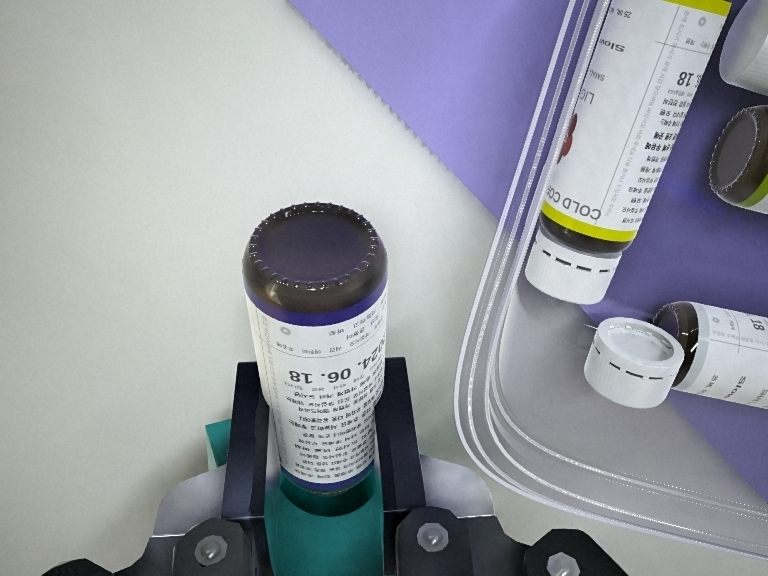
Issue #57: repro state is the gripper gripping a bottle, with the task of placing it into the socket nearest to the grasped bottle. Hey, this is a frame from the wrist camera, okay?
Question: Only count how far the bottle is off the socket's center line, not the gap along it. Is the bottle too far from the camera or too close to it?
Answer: Too close to the camera, by 3 mm.
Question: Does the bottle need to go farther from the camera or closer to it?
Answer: Farther from the camera, by 3 mm.
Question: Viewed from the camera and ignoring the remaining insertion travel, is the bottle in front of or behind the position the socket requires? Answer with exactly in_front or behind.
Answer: in_front
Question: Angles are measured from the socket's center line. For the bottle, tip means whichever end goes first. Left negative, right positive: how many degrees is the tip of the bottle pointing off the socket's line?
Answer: 7°
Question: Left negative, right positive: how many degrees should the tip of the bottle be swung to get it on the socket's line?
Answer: -7°
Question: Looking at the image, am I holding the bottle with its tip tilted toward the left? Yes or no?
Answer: No
